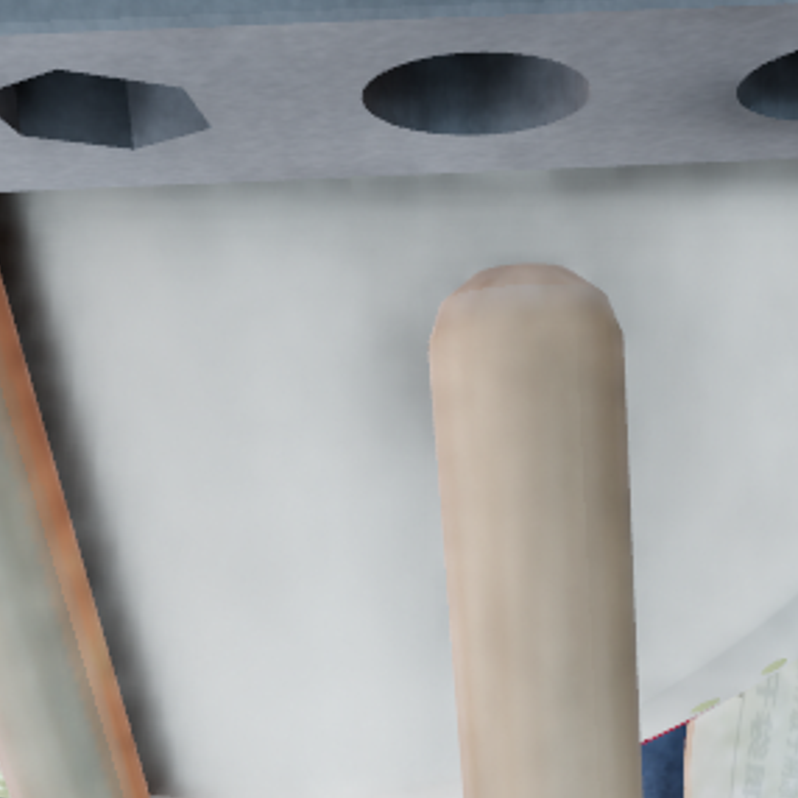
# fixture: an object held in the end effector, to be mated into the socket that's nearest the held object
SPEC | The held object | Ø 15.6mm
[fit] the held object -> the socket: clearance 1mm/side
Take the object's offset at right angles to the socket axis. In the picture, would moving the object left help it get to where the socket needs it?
Yes
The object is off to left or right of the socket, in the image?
Right
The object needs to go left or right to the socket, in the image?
Left
